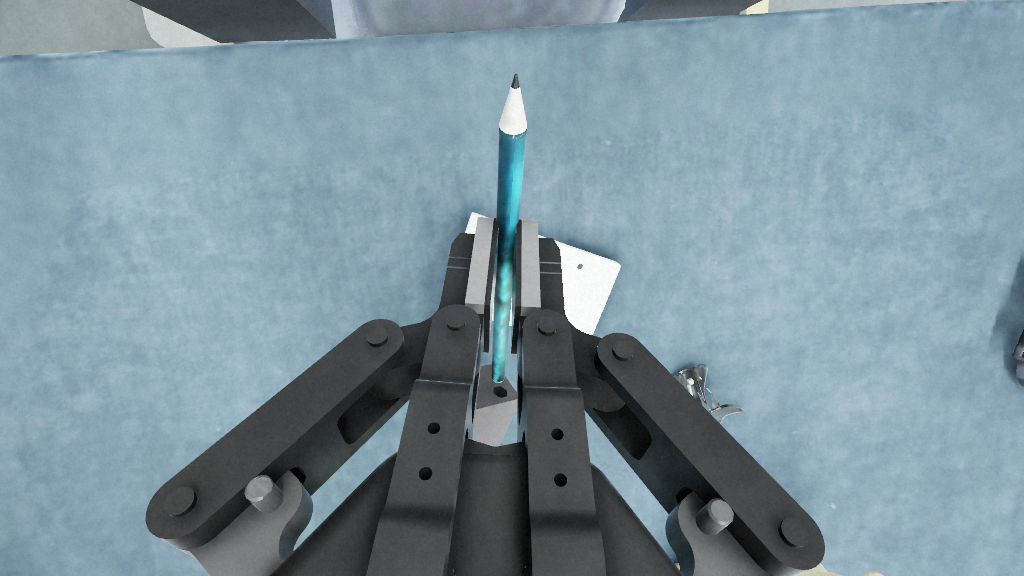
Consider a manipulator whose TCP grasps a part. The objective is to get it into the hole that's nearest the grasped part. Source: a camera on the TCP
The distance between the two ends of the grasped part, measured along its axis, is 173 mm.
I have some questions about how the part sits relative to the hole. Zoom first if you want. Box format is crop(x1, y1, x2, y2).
crop(460, 330, 560, 430)
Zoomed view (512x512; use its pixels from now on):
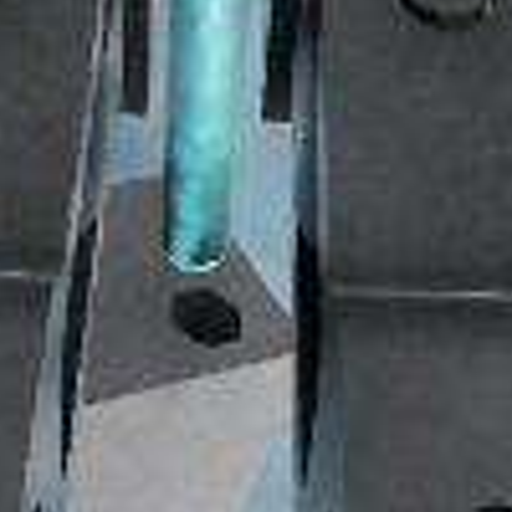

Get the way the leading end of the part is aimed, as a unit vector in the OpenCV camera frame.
[-0.05, 0.54, 0.84]

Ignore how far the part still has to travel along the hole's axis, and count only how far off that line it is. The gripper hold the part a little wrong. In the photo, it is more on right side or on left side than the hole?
Left side

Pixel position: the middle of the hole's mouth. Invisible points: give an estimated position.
(206, 316)

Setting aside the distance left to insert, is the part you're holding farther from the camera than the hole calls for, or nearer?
Farther

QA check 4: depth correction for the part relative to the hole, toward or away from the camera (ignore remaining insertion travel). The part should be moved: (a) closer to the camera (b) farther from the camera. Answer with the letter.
a

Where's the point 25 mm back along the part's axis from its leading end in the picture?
(201, 140)

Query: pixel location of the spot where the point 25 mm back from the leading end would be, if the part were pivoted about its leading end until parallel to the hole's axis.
(269, 60)

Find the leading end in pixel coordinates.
(194, 244)

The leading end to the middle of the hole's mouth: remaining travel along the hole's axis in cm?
0.7 cm

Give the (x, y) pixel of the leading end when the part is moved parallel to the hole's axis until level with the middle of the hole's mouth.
(175, 293)

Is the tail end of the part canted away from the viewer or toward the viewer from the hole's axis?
toward

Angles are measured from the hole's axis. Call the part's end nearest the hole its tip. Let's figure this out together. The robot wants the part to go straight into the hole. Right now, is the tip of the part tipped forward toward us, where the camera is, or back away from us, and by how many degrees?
Back away from us, 28 degrees.

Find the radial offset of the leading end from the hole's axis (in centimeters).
0.4

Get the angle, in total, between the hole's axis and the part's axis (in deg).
28
